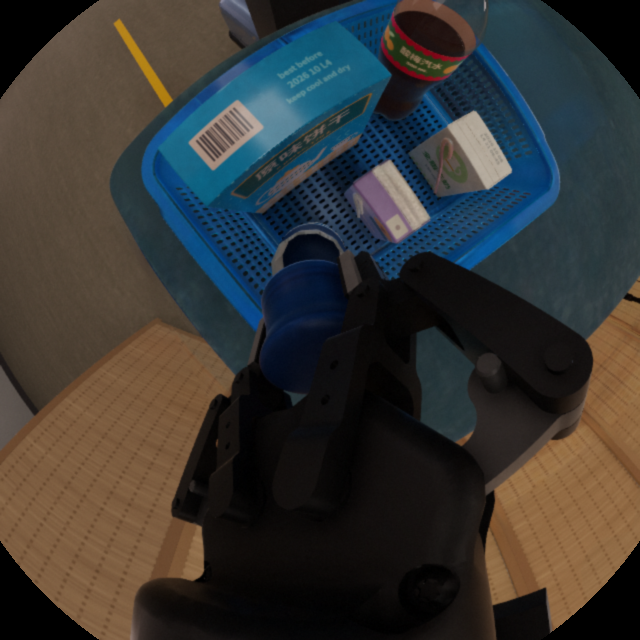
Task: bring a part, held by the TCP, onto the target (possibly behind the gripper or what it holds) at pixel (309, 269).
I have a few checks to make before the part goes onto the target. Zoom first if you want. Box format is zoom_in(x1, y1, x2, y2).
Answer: zoom_in(180, 140, 400, 360)
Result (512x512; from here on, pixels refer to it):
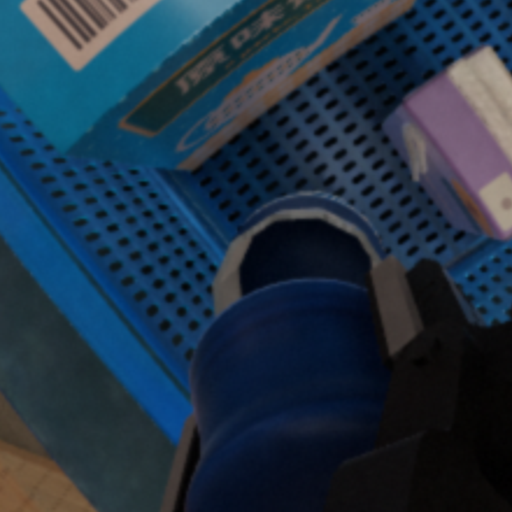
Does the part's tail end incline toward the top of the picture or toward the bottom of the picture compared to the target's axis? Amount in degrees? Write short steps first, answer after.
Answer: Leading end at (303, 375)
20 mm back along its center line: (319, 445)
If it were straight, that would be at (299, 407)
The difference has a component of 42.1 px toward the bottom of the picture
At about 5.17 px/mm, that's 42.1 / 5.17 = 8.1 mm
Its tail end leans asin(8.1 / 20) = 24° that way, so its leading end points toward the top of the picture
Final answer: down, 24 degrees
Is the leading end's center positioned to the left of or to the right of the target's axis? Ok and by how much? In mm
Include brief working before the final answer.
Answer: Leading end at (303, 375), target at (301, 301)
Gap along the axis ≈ 13.9 mm
Pushed straight on, it lands at (304, 357)
Its miss has a component of 2.7 px to the right
Scale that way ≈ 4.44 px/mm
Offset = 2.7 / 4.44 = 0.6 mm
Final answer: right, 0.6 mm
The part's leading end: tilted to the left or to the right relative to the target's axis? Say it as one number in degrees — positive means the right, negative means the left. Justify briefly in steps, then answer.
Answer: Leading end at (303, 375)
20 mm back along its center line: (319, 445)
If it were straight, that would be at (299, 407)
The difference has a component of 18.8 px to the right
At about 5.55 px/mm, that's 18.8 / 5.55 = 3.4 mm
Its tail end leans asin(3.4 / 20) = 10° that way, so its leading end points to the left
Final answer: -10
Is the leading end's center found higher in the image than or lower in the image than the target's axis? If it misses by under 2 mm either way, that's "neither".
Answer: lower
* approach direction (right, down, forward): [0.00, -0.35, 0.94]
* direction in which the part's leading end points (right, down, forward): [-0.17, -0.70, 0.70]
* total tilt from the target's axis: 26 degrees
